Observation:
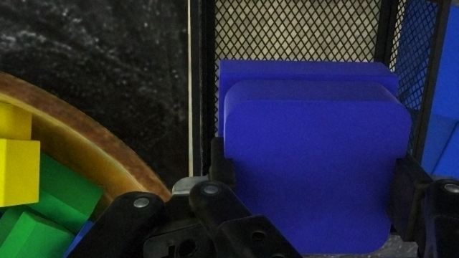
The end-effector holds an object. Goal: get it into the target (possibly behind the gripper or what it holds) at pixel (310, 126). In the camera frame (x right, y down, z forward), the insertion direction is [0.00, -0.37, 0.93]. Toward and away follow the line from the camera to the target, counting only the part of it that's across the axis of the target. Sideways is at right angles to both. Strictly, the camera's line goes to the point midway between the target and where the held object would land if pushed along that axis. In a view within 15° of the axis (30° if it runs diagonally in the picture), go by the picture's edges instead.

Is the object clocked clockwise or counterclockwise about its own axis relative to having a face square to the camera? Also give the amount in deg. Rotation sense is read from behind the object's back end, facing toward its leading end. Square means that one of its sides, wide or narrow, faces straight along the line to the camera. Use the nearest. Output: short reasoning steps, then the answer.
Across its leading end, its midline runs from (217, 134) to (370, 136)
Square to the camera, that would run from (223, 160) to (369, 108)
So it's rolled about 23° clockwise
=> clockwise, 23 deg

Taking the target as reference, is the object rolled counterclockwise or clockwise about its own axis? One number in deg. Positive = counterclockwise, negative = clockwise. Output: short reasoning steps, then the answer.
Across its leading end, its midline runs from (217, 134) to (370, 136)
Matched to the target, that would run from (217, 135) to (370, 135)
So it's rolled about 1° clockwise
=> -1

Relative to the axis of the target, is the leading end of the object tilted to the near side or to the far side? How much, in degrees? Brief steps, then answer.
If it were straight, the object would be seen about 24° from end-on
It's seen about 27° from end-on
Its back end leans 27 - 24 = 3° to the far side, so its leading end points to the near side
=> near side, 3 deg

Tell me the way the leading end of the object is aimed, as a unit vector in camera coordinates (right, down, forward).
[-0.03, -0.41, 0.91]

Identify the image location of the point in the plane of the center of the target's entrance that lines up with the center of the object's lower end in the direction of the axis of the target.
(293, 130)

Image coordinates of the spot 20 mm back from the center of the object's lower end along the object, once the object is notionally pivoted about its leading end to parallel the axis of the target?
(301, 155)
